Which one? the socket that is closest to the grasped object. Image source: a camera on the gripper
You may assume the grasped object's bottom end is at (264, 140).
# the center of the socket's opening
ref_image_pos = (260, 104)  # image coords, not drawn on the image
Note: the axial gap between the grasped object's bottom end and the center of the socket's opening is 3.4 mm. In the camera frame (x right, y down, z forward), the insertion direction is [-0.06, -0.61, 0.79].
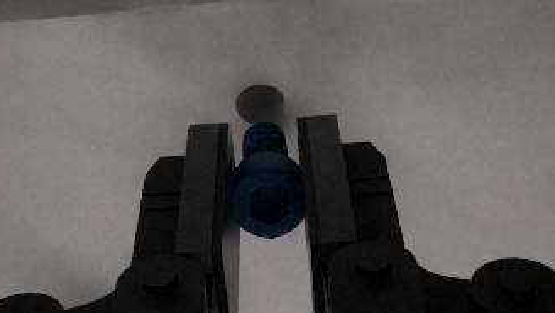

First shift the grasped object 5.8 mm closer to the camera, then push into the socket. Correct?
No. Swing the grasped object's rear end 17° farther from the camera, pivoting on its leading end. Then make that move, and guide it straight in.
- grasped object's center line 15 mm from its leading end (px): (266, 172)
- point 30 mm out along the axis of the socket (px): (269, 212)
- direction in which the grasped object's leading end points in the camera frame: [-0.05, -0.36, 0.93]
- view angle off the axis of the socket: 36°
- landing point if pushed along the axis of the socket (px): (263, 129)
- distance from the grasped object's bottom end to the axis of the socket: 5.8 mm
